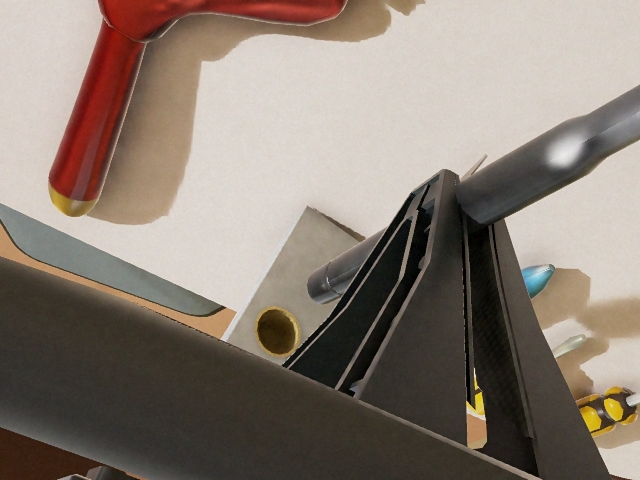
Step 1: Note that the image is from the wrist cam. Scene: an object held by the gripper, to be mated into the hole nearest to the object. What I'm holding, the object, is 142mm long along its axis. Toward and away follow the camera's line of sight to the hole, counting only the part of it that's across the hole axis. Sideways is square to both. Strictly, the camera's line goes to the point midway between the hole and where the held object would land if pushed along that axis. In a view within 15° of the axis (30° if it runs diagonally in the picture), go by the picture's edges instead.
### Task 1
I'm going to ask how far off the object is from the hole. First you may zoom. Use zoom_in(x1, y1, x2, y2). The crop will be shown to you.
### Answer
zoom_in(240, 200, 420, 380)
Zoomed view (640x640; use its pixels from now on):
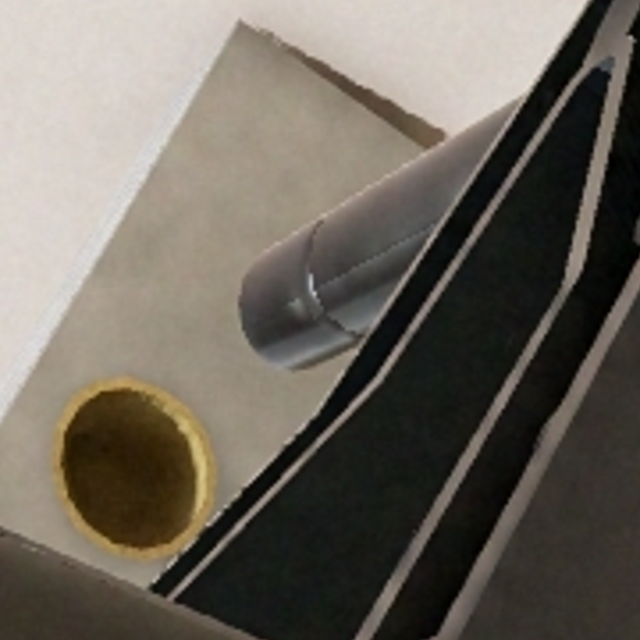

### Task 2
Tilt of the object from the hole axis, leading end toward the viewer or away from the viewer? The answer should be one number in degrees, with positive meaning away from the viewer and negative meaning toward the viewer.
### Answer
10

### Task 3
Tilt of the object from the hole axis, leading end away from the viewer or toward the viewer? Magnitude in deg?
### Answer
10° away

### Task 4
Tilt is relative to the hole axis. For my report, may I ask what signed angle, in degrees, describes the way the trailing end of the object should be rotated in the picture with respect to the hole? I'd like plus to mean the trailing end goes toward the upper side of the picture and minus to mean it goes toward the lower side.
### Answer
+8°

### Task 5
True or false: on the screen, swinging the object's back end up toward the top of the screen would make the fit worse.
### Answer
False

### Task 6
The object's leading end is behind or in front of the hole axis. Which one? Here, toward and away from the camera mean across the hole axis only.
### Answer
behind
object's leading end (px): [287, 310]
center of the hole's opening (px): [134, 467]
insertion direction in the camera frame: [-0.45, 0.49, 0.75]
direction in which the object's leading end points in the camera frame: [-0.44, 0.30, 0.85]
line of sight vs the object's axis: 30°
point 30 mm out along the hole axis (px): [281, 329]
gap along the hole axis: 28.8 mm
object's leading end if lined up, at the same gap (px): [275, 335]
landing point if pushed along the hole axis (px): [147, 444]
